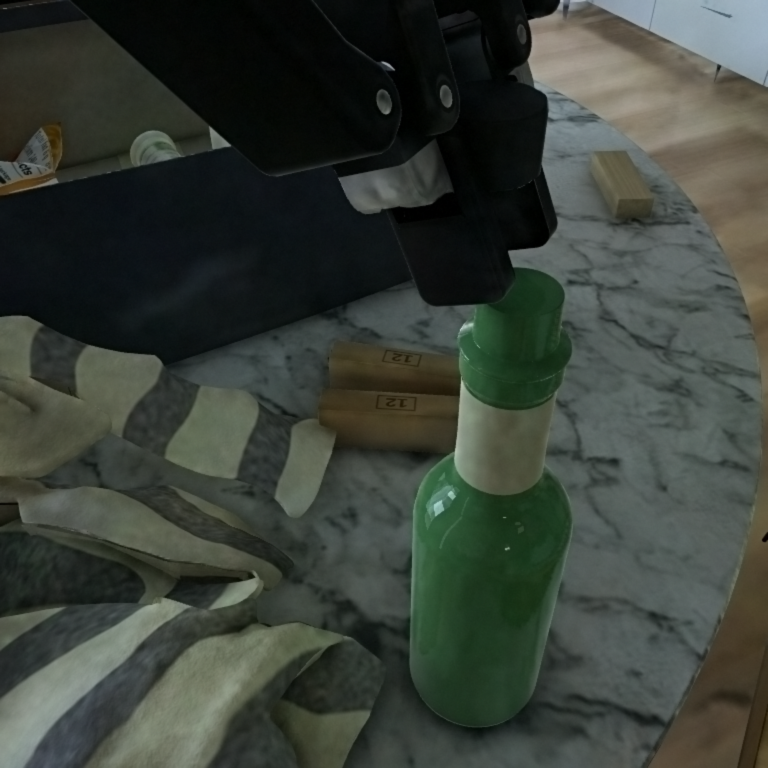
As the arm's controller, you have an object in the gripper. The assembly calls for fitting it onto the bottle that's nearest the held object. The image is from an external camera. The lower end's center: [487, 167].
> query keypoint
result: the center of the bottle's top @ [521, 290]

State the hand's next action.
Shift the object 10.4 mm right and 2.0 mm toward the camera. Then push it straight on.
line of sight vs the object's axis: 64 degrees
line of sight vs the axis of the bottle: 55 degrees
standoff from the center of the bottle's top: 29.1 mm
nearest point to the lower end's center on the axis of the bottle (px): [536, 175]
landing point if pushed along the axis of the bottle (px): [477, 281]
